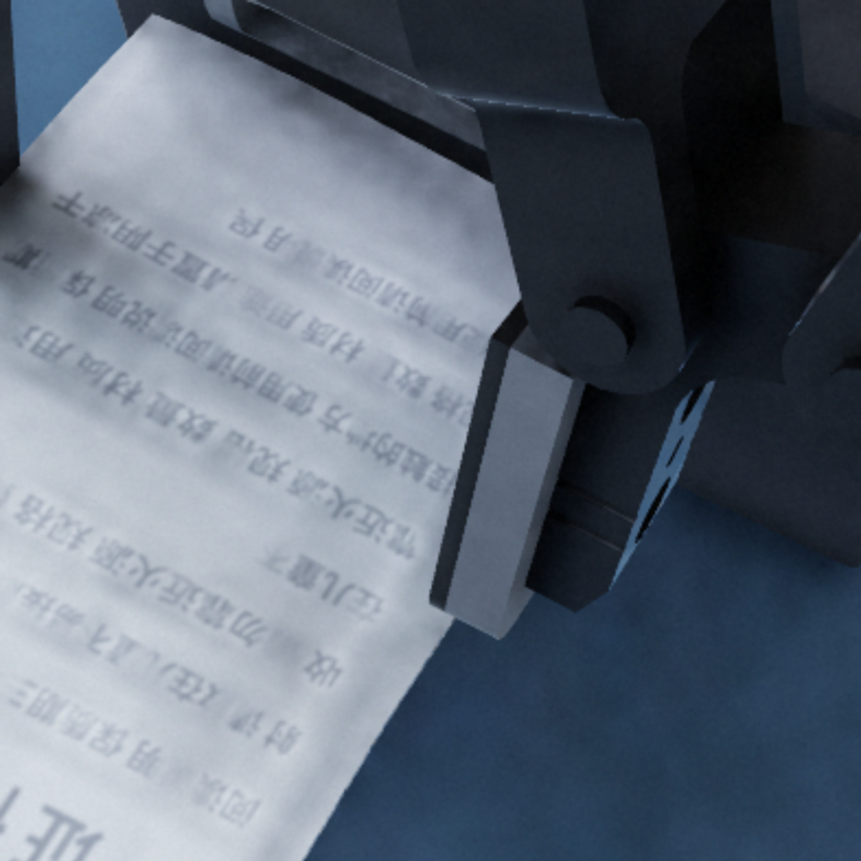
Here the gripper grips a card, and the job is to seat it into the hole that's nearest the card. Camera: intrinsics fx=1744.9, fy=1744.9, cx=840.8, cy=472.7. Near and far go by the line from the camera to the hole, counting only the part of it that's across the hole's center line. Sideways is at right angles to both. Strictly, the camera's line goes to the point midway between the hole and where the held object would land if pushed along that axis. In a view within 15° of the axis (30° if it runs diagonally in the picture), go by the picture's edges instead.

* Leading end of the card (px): [403, 137]
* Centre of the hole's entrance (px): [506, 141]
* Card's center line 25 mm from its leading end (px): [266, 333]
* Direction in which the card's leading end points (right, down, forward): [0.41, -0.81, 0.42]
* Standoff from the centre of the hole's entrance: 3 mm
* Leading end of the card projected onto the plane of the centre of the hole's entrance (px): [417, 116]
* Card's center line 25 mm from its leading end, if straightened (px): [268, 333]
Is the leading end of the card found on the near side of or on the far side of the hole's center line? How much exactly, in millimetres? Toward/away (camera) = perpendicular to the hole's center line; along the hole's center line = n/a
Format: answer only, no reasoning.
6 mm to the far side
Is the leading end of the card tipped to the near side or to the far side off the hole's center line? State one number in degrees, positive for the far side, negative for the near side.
-1
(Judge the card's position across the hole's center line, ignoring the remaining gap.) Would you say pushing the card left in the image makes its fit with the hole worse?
Yes
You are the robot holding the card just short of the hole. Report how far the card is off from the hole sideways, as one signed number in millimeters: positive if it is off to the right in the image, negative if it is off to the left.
-8 mm
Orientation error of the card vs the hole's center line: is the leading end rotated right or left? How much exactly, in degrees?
0°
